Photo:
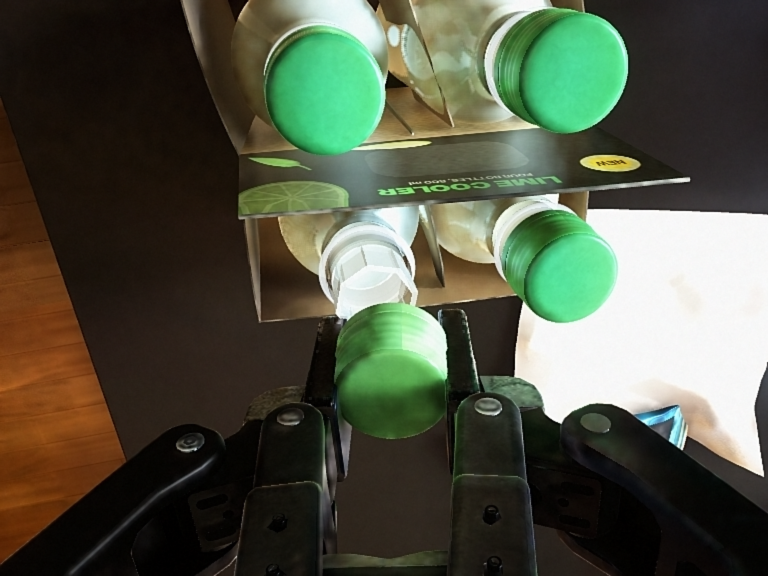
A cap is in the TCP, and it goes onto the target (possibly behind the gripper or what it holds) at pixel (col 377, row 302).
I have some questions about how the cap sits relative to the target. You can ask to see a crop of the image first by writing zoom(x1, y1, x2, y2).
zoom(300, 250, 520, 470)
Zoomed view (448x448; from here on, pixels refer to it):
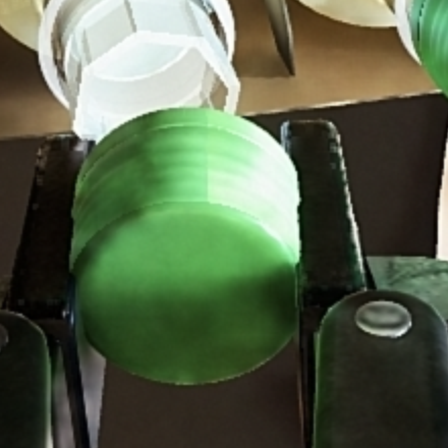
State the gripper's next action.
Swing the cap's back end 11° right and 4° to the near side, pivoting on its leading end. Shift the cap 6.5 mm to the near side. Then push it straight on.
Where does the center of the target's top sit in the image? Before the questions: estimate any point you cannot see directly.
(156, 106)
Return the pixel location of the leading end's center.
(188, 201)
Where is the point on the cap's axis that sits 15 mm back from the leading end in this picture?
(187, 286)
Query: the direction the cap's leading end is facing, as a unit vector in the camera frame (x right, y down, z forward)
[0.02, -0.52, 0.86]
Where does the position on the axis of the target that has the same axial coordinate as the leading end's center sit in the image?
(171, 154)
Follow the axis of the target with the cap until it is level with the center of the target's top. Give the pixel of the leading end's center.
(172, 151)
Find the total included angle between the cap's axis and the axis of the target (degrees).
11°
